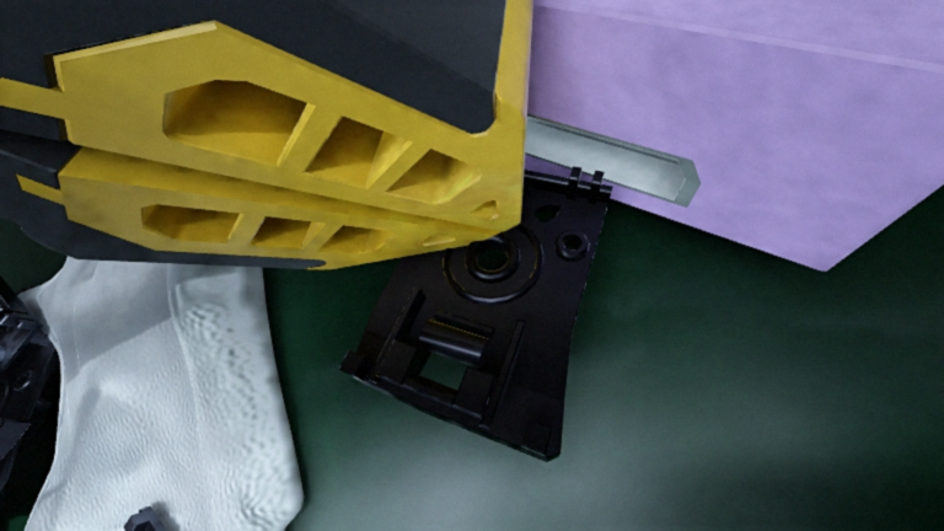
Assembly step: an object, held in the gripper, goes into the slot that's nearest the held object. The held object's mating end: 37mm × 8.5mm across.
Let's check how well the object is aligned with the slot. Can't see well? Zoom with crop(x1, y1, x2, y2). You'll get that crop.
crop(290, 0, 800, 510)
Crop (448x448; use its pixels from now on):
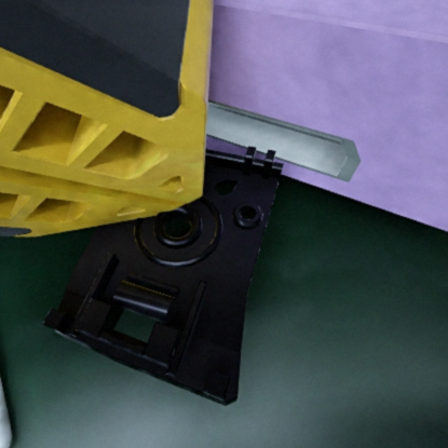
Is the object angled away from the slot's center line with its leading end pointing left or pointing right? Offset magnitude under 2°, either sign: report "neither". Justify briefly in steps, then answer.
Leading end at (207, 150)
50 mm back along its center line: (125, 344)
If it were straight, that would be at (83, 322)
The difference has a component of 46.9 px right
At about 5.31 px/mm, that's 46.9 / 5.31 = 8.8 mm
Its rear end leans asin(8.8 / 50) = 10° that way, so its leading end points left
Answer: Left
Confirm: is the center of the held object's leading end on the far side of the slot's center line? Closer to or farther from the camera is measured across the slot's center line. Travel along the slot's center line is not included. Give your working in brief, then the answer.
Leading end at (207, 150), slot at (259, 134)
Gap along the axis ≈ 5.5 mm
Pushed straight in, it lands at (217, 136)
Its miss has a component of 24.7 px to the far side
Scale that way ≈ 3.02 px/mm
Offset = 24.7 / 3.02 = 8.2 mm
Answer: Yes
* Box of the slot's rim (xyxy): [188, 99, 344, 175]
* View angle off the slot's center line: 44°
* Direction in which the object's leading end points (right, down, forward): [0.37, -0.83, 0.42]
